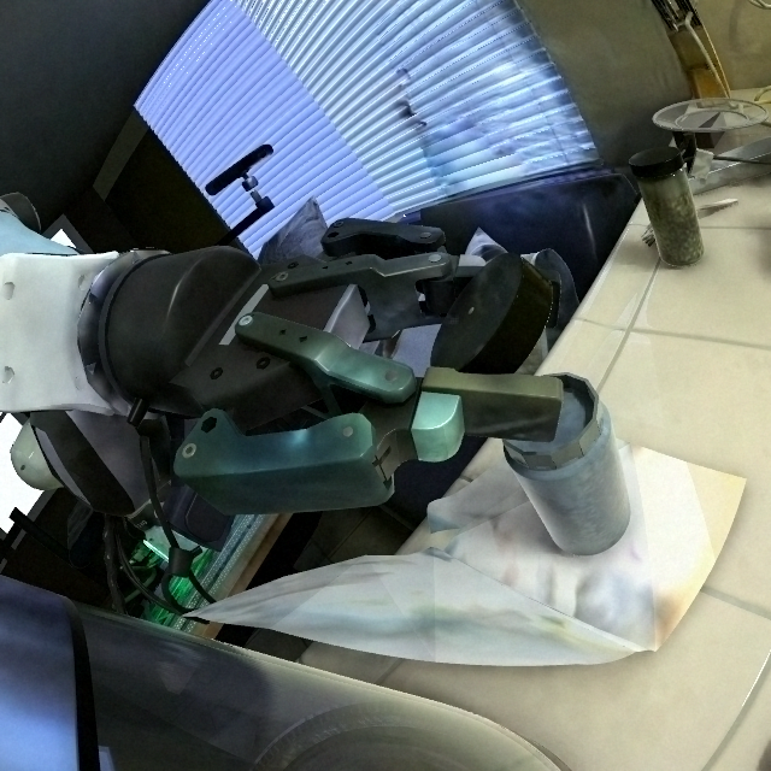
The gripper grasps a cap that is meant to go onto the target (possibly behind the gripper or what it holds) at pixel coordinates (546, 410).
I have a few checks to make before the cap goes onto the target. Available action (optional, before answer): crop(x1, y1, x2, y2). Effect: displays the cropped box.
crop(380, 230, 710, 560)
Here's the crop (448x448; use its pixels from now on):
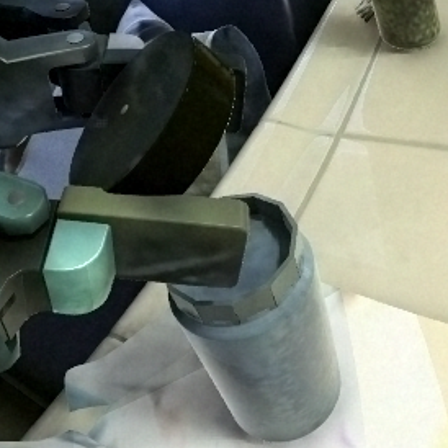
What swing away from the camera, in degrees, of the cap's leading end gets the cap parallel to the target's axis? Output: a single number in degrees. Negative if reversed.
5
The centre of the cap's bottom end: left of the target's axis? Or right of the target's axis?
Left
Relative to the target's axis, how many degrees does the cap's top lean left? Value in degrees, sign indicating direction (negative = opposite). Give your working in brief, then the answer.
Leading end at [167, 139]
10 mm back along its center line: [132, 116]
If it were straight, that would be at [149, 104]
The difference has a component of 19.6 px left
At about 4.55 px/mm, that's 19.6 / 4.55 = 4.3 mm
Its top leans asin(4.3 / 10) = 25° that way, so its leading end points right
So: 25
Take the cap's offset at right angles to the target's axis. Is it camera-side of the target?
No.
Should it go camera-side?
Yes.
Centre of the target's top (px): [226, 245]
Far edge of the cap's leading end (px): [152, 102]
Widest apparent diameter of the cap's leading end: 195 px
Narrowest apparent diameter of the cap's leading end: 81 px
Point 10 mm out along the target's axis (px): [215, 219]
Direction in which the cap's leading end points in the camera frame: [0.85, 0.48, 0.24]
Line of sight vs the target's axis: 45°
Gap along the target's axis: 35.0 mm
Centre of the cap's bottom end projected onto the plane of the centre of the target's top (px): [216, 241]
